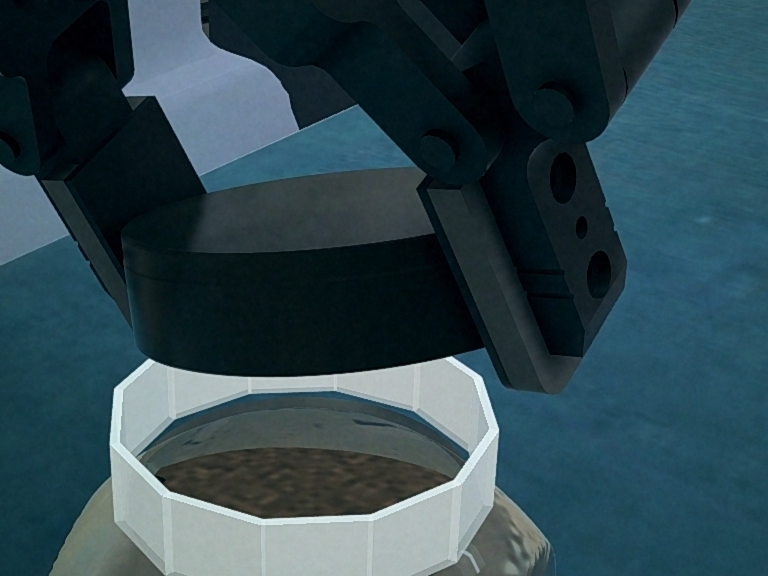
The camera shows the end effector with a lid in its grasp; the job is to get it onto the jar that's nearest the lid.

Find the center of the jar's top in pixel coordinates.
(303, 408)
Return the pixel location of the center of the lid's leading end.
(349, 313)
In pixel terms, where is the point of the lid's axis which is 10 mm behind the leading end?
(343, 249)
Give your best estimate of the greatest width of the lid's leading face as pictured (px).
430 px
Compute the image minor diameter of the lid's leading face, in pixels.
105 px
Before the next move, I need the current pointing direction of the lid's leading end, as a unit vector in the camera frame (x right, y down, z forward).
[0.10, 0.97, 0.23]
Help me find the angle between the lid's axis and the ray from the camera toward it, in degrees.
76 deg
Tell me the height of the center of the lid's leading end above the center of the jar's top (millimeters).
11 mm
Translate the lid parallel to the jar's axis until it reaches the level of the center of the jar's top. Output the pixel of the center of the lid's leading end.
(348, 377)
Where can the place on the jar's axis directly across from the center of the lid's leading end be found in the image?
(304, 343)
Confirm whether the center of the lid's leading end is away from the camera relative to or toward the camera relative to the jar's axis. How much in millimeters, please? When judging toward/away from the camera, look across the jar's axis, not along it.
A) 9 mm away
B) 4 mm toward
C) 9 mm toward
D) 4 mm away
A
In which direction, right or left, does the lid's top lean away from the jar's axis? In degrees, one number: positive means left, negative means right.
7
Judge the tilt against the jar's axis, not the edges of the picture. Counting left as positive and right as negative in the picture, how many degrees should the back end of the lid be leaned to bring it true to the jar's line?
-7°
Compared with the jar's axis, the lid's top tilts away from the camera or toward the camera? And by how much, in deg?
away, 15 deg
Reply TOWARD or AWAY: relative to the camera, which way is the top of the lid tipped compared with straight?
AWAY
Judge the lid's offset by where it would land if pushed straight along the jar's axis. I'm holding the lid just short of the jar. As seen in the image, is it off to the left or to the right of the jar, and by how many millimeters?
To the right, 7 mm
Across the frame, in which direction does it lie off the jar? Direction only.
right
